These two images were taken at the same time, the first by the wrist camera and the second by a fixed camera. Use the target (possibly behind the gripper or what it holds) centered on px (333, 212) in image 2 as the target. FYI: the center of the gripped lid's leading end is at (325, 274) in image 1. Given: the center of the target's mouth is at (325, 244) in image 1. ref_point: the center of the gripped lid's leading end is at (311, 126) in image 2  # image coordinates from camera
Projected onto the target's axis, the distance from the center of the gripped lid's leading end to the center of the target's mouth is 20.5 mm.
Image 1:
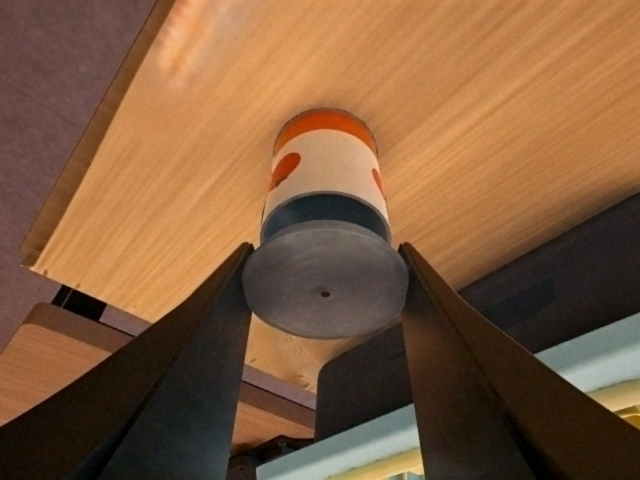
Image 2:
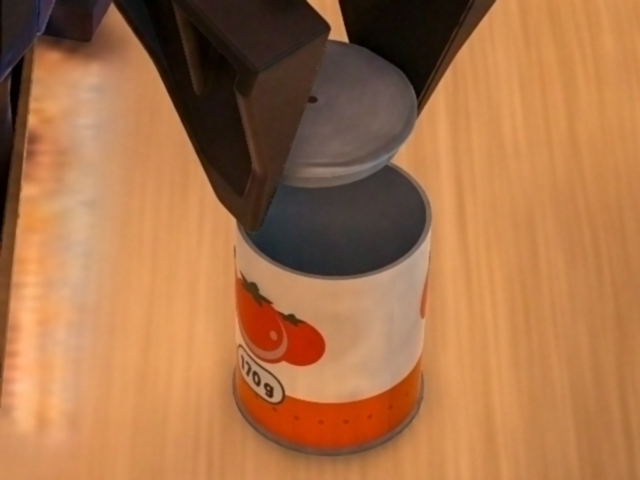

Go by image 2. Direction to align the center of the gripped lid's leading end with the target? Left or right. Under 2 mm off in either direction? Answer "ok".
Right

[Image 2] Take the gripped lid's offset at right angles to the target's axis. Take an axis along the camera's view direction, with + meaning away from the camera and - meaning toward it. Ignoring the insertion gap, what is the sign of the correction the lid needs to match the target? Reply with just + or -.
-

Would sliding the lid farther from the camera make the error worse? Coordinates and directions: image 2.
Yes

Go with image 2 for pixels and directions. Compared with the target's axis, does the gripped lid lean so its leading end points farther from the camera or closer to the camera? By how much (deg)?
0 deg

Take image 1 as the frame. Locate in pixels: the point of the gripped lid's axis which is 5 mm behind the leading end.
(325, 287)

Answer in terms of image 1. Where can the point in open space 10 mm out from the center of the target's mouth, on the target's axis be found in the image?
(325, 265)

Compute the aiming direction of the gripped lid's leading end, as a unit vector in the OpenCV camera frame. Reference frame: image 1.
[0.02, -0.68, 0.73]

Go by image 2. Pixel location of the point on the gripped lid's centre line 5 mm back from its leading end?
(312, 109)

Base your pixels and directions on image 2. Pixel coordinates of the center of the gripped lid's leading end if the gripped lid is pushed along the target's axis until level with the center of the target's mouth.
(310, 196)

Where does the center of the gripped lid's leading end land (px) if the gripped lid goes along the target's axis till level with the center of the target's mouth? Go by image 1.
(325, 227)

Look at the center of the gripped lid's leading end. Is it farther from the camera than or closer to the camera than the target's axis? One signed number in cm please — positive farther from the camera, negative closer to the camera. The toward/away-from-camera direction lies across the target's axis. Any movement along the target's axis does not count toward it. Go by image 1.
-0.8
